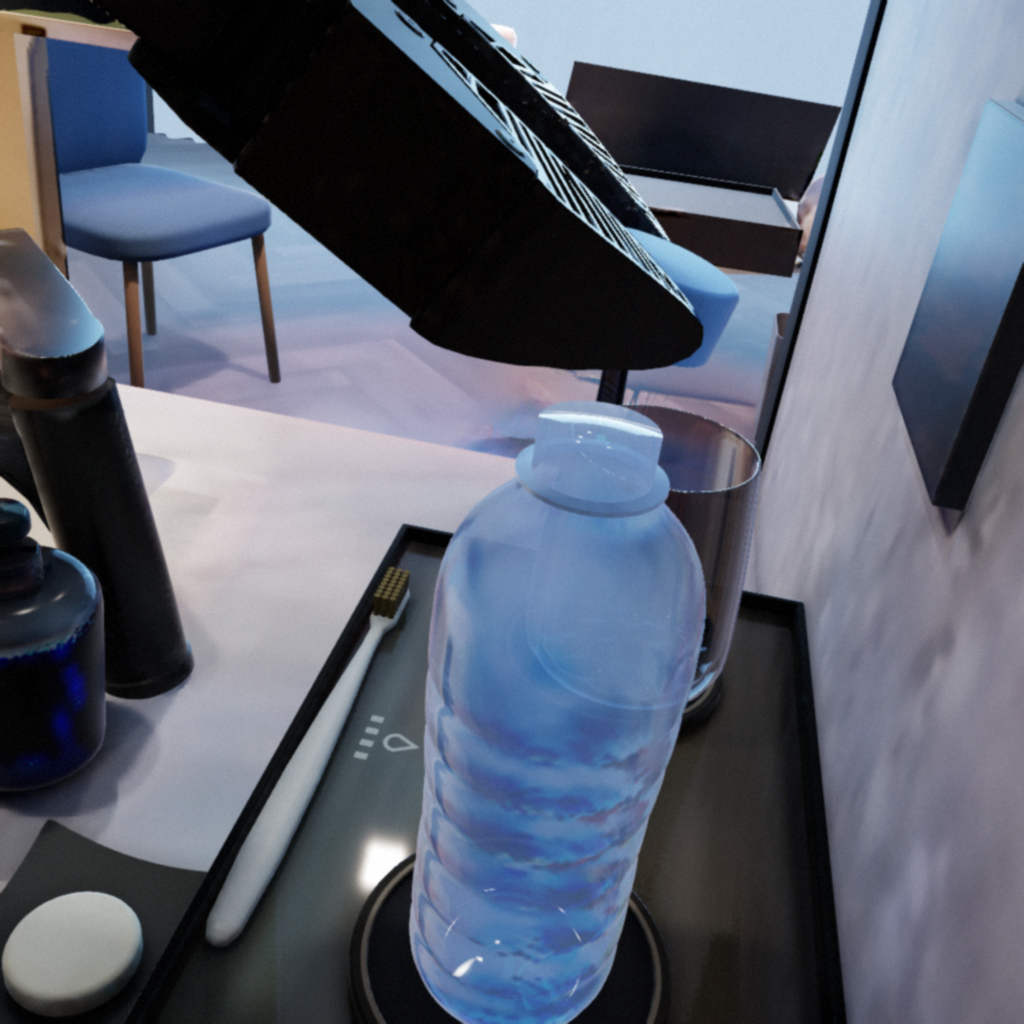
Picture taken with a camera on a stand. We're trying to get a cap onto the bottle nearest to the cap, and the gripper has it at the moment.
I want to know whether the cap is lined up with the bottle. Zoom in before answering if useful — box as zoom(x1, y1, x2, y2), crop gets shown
zoom(480, 180, 870, 570)
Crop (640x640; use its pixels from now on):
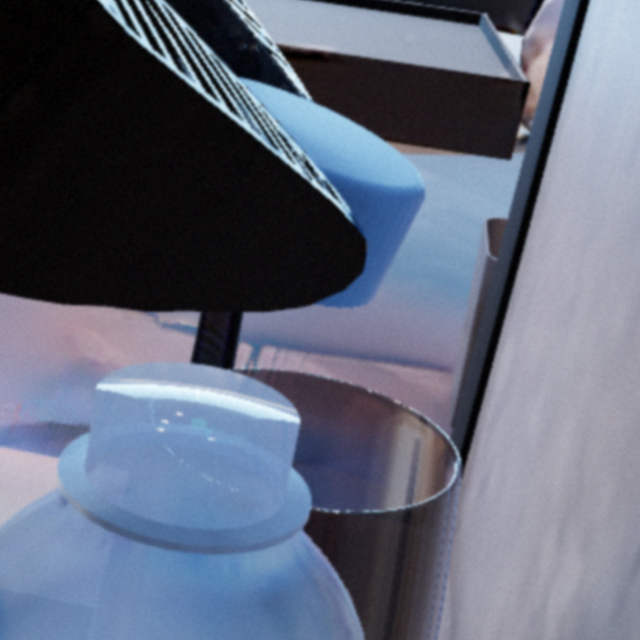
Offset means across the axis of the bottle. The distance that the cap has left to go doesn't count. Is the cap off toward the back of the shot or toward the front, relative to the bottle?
Toward the front
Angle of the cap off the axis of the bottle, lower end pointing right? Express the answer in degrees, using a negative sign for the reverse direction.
-13.8
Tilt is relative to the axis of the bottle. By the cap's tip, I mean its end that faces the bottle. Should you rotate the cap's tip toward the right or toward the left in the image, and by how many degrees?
Toward the right, 13.8°
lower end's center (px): (253, 240)
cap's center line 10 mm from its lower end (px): (290, 160)
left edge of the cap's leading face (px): (131, 189)
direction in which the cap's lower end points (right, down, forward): [-0.35, 0.81, 0.48]
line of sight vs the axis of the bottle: 65.2°
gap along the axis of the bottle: 23 mm
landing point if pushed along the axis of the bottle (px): (221, 418)
